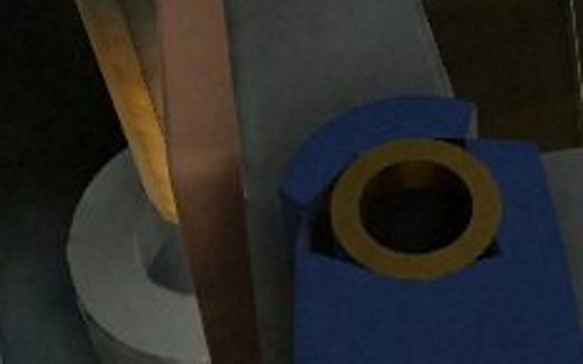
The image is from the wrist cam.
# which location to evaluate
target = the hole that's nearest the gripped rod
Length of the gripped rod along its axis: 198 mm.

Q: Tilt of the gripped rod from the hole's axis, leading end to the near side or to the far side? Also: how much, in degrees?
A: far side, 11 deg

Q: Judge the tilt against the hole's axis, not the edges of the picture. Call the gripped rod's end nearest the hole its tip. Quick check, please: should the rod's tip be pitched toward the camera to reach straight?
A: Yes

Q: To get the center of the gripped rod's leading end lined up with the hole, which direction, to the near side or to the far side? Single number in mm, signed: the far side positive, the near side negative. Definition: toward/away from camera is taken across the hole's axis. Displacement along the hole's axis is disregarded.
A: -4.5

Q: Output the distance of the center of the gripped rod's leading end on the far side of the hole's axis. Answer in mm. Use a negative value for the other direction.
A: 4.5

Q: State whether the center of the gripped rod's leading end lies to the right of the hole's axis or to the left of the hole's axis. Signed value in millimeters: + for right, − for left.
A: 2.2

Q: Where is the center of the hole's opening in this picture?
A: (196, 234)

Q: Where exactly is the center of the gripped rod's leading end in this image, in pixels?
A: (201, 174)

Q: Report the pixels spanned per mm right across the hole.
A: 8.9

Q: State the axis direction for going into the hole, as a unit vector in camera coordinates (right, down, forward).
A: [0.10, 0.69, 0.72]

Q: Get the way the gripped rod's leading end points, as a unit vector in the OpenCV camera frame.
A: [0.07, 0.55, 0.83]

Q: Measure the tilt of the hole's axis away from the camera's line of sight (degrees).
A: 30 deg

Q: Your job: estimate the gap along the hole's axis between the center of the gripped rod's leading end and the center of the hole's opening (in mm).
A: 4.7 mm

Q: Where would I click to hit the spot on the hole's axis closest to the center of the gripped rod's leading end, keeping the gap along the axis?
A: (191, 213)

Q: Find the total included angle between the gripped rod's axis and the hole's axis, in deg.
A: 11 deg
